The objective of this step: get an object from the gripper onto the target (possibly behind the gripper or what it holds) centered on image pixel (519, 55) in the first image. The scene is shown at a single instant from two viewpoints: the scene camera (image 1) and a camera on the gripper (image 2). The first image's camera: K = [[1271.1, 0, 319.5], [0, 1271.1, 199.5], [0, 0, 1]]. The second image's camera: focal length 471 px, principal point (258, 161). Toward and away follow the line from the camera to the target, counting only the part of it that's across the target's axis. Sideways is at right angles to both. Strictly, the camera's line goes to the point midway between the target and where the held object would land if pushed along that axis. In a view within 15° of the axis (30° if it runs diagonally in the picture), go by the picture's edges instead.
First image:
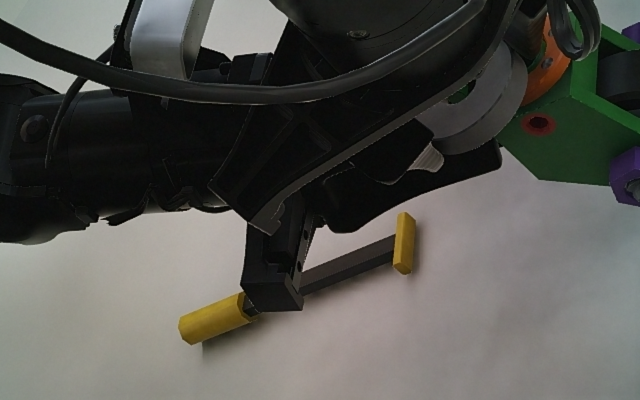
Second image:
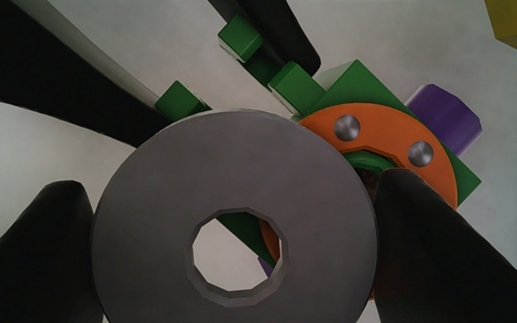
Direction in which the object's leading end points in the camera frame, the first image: [0.64, 0.52, 0.57]
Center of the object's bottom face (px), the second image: (235, 237)
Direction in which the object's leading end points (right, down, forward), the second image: [-0.07, -0.16, 0.98]
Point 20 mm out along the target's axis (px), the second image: (399, 233)
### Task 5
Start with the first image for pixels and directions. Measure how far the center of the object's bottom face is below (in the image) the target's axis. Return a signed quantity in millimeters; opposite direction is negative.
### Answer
24
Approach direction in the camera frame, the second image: [-0.07, -0.11, 0.99]
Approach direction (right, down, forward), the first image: [0.66, 0.53, 0.53]
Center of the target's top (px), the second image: (361, 206)
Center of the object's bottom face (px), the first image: (474, 102)
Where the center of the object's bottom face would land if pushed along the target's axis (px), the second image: (235, 230)
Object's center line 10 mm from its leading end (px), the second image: (237, 257)
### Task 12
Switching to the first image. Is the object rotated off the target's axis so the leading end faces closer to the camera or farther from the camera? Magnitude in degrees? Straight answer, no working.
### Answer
Farther, 3°
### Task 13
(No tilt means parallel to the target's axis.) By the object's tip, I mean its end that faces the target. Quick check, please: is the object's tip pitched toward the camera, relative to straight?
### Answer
No
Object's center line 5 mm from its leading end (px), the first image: (466, 94)
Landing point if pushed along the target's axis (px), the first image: (481, 108)
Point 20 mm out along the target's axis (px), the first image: (487, 22)
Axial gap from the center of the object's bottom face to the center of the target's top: 4 mm
